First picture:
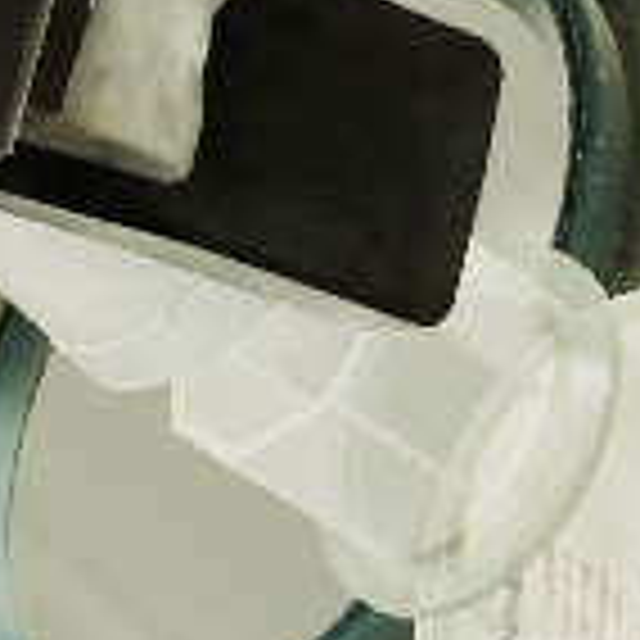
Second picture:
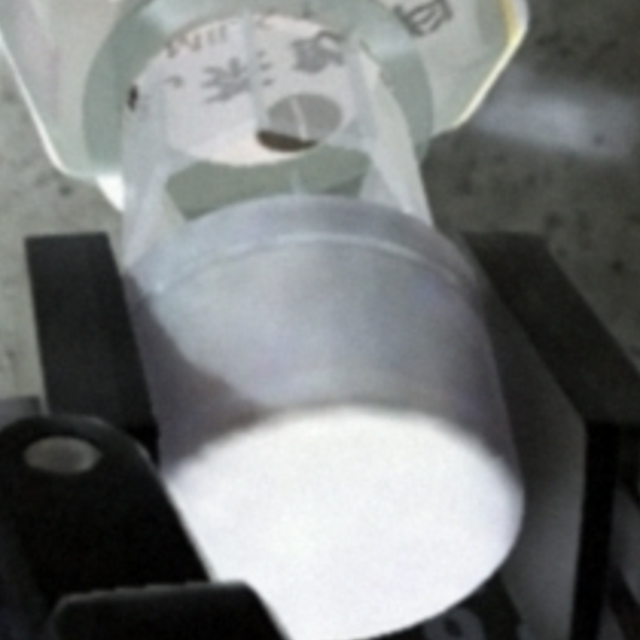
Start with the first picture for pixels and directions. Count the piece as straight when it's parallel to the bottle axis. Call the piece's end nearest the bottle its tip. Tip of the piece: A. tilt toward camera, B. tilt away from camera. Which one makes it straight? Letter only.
B
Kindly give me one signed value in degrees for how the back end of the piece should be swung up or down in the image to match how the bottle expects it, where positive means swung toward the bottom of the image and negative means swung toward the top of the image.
+10°
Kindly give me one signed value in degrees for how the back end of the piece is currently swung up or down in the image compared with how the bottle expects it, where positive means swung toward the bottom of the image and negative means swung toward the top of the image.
-10°
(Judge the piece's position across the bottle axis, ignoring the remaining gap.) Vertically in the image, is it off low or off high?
High
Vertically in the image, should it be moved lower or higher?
Lower
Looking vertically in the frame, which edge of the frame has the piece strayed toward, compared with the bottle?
The top edge
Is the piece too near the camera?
No
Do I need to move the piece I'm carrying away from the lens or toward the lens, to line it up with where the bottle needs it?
I need to move it toward the lens.
